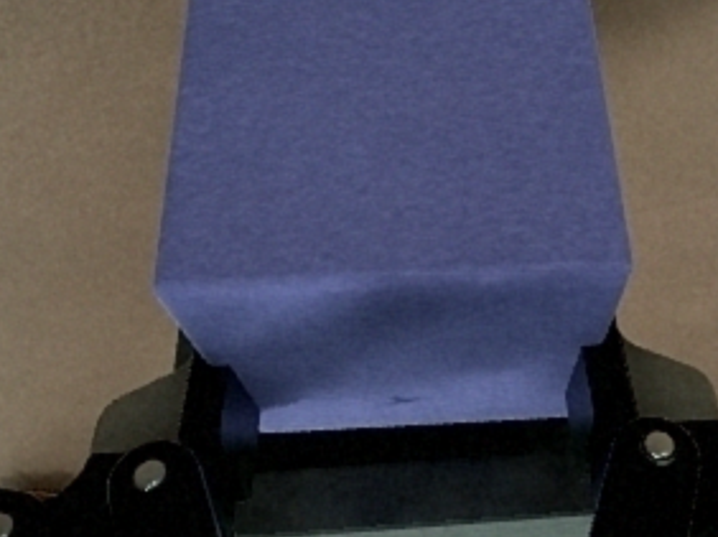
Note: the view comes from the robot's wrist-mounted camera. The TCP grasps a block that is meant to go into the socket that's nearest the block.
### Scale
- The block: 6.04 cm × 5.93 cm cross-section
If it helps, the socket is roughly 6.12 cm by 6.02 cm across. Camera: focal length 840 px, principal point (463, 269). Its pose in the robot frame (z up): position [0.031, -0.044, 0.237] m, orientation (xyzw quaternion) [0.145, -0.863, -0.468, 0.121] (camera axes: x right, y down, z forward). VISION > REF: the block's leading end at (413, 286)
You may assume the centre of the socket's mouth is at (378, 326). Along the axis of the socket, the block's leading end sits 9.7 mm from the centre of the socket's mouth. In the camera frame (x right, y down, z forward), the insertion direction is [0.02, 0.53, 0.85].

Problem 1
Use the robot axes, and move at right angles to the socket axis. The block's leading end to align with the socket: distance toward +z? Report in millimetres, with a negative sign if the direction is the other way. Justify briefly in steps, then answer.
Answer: Move to the right ≈ -8.7 mm, along [-0.92, -0.38, -0.12]
Move further from the camera ≈ -2.4 mm, along [0.11, 0.05, -0.99]
z: -8.7 × -0.12 + -2.4 × -0.99 = 3.4 mm
Answer: +3.4

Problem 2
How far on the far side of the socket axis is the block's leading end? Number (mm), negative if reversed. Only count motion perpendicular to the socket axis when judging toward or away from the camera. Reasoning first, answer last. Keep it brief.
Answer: Leading end at (413, 286), socket at (378, 326)
Gap along the axis ≈ 9.7 mm
Pushed straight in, it lands at (416, 309)
Its miss has a component of 9.8 px further from the camera
Scale that way ≈ 4.08 px/mm
Offset = 9.8 / 4.08 = 2.4 mm
Answer: +2.4

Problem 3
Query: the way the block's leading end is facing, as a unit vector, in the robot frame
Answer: [-0.37, 0.93, -0.10]

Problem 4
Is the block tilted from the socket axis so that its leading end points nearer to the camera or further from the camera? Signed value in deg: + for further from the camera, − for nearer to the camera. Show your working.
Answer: If it were straight, the block would be seen about 31° from end-on
It's seen about 26° from end-on
Its back end leans 31 - 26 = 5° nearer to the camera, so its leading end points further from the camera
Answer: +5

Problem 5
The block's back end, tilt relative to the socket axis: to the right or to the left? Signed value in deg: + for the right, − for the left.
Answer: 0

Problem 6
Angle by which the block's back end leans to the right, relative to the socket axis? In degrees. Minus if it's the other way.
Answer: 0

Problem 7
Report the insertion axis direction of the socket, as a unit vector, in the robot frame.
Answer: [-0.38, 0.92, 0.00]

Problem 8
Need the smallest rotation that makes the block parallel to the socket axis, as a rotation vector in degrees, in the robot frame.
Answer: [5, 2, 1]

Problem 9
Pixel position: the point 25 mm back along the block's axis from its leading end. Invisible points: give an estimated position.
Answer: (406, 225)

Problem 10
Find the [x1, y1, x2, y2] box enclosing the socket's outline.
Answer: [221, 203, 538, 475]

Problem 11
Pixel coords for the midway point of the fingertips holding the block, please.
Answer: (407, 257)

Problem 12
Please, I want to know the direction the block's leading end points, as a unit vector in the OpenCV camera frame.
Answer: [0.00, 0.45, 0.89]

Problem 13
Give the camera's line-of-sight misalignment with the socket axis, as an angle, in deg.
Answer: 29

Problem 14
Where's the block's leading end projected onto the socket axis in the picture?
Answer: (373, 303)
